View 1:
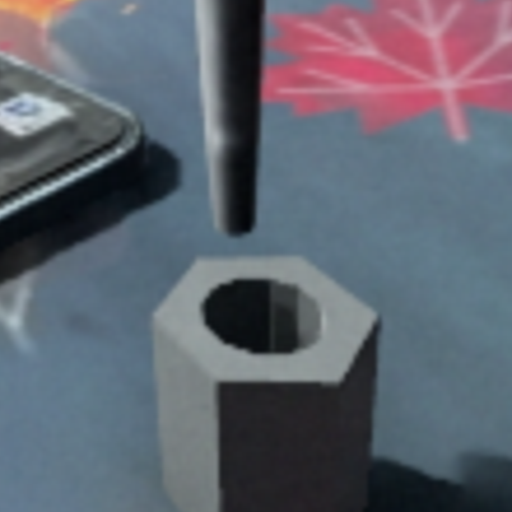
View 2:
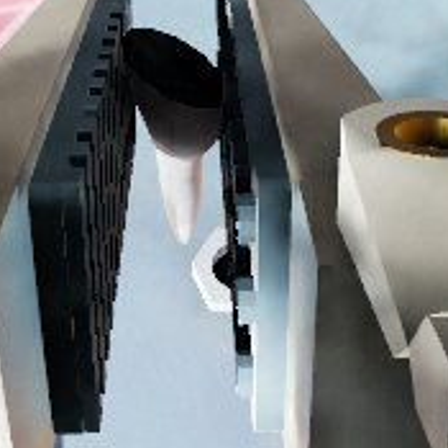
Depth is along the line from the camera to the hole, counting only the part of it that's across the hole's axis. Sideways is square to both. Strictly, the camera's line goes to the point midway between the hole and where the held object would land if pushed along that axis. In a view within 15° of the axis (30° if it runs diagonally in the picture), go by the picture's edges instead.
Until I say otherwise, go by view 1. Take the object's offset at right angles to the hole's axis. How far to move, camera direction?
11 mm toward the camera.

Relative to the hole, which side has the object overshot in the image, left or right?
Left

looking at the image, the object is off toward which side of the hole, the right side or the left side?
the left side
